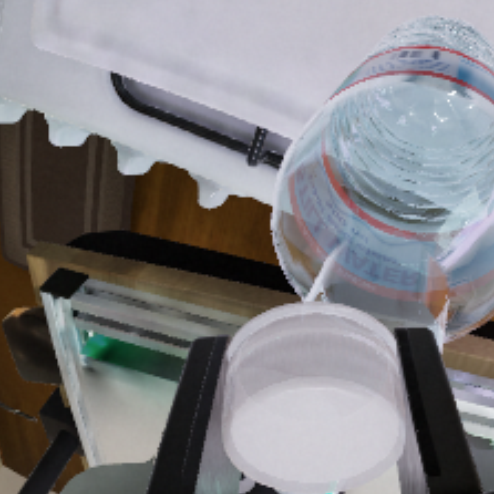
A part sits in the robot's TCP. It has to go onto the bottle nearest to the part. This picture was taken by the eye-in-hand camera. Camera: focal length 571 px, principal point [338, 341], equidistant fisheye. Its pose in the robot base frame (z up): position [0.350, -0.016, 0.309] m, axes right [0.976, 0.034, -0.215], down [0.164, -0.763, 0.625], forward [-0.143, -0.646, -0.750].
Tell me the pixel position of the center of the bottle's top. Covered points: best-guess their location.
[369, 341]
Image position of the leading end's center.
[313, 372]
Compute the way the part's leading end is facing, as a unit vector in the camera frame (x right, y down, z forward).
[-0.05, -0.66, 0.75]
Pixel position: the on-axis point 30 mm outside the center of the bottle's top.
[328, 486]
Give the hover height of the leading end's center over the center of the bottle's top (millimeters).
8.2 mm
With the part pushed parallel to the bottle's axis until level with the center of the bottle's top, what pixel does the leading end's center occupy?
[325, 339]
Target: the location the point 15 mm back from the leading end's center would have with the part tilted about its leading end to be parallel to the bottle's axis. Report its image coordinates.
[287, 442]
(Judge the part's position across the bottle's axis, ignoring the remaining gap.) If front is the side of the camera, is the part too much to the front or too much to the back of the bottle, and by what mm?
Too much to the back, 2.6 mm.
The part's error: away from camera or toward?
Away from the camera.
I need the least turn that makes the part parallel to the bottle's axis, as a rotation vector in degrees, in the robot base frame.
[-1, -15, 0]
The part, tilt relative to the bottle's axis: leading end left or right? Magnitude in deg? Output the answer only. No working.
Left, 15 degrees
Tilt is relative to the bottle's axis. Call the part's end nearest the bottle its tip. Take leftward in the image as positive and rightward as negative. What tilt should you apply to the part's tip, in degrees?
-15°
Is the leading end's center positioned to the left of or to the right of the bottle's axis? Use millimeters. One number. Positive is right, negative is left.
-7.1
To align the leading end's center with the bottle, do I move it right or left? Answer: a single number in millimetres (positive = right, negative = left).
7.1
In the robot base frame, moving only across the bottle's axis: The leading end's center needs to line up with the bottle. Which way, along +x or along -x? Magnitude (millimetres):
+x, 7.5 mm
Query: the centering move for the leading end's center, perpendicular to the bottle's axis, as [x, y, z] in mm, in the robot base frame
[7.5, 1.2, 0.0]
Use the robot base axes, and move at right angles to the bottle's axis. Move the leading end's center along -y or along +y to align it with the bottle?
+y
